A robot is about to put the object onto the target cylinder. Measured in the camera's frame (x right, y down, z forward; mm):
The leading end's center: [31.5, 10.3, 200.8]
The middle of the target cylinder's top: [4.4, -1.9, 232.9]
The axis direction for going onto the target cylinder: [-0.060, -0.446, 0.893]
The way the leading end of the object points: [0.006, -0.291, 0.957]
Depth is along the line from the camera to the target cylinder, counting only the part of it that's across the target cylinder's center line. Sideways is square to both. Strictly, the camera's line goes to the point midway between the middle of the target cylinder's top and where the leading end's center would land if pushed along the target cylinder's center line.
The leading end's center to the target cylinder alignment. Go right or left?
Left
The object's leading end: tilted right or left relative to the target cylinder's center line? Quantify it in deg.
1 degree right
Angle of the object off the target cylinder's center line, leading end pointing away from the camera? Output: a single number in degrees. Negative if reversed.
10
